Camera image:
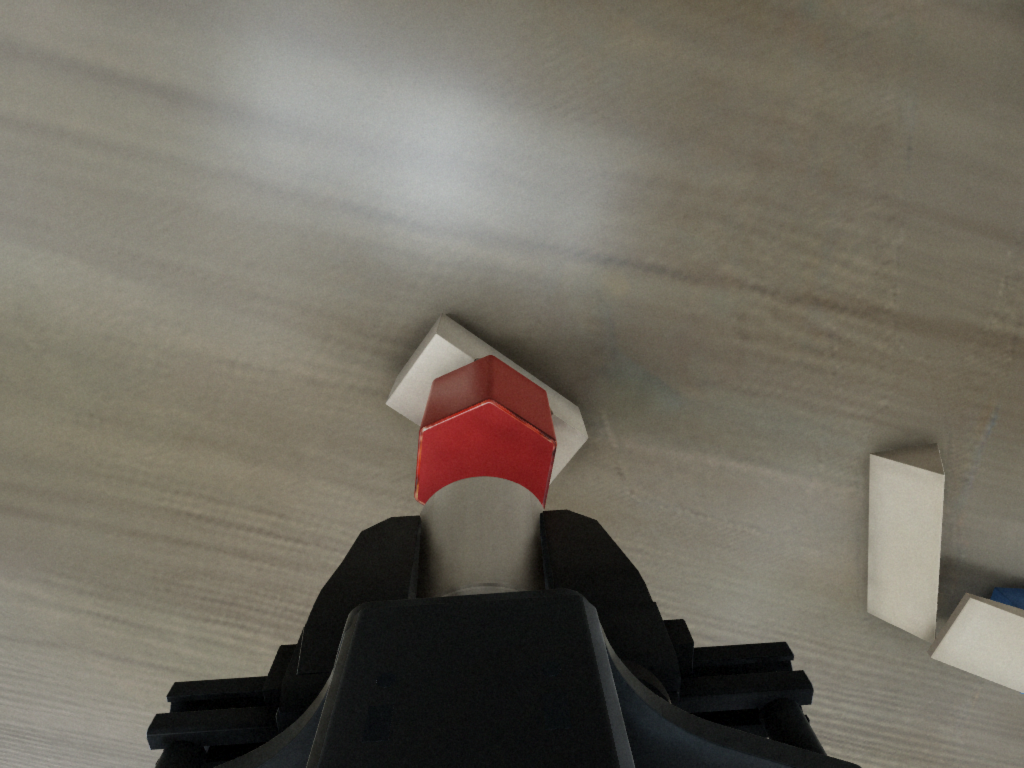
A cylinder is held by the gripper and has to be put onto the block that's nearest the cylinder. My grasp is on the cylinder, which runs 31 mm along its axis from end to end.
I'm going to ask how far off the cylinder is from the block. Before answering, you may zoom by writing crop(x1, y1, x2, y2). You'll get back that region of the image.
crop(300, 280, 650, 630)
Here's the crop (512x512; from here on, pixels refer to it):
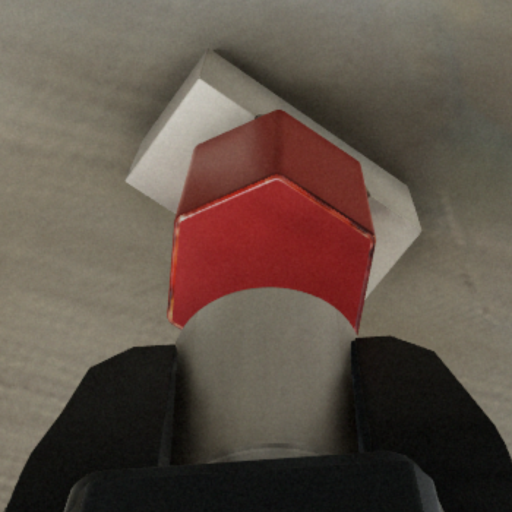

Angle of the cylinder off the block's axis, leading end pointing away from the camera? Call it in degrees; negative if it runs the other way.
-12

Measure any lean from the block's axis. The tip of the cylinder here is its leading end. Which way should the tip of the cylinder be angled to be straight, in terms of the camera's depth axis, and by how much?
Away from the camera, 12°

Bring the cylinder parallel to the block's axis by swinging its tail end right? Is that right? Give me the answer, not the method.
no

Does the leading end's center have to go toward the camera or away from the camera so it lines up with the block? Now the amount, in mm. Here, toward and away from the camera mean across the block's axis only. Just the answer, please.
away, 2.9 mm

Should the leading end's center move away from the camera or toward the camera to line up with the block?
away

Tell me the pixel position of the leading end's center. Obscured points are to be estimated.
[267, 357]

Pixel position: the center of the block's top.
[270, 280]

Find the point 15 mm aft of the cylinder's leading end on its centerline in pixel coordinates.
[269, 431]

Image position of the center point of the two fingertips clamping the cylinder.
[269, 406]

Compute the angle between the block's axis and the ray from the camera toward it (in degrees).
27 degrees

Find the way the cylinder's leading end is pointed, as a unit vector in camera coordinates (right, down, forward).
[-0.05, -0.52, 0.85]

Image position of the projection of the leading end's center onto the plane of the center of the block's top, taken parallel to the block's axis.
[270, 266]
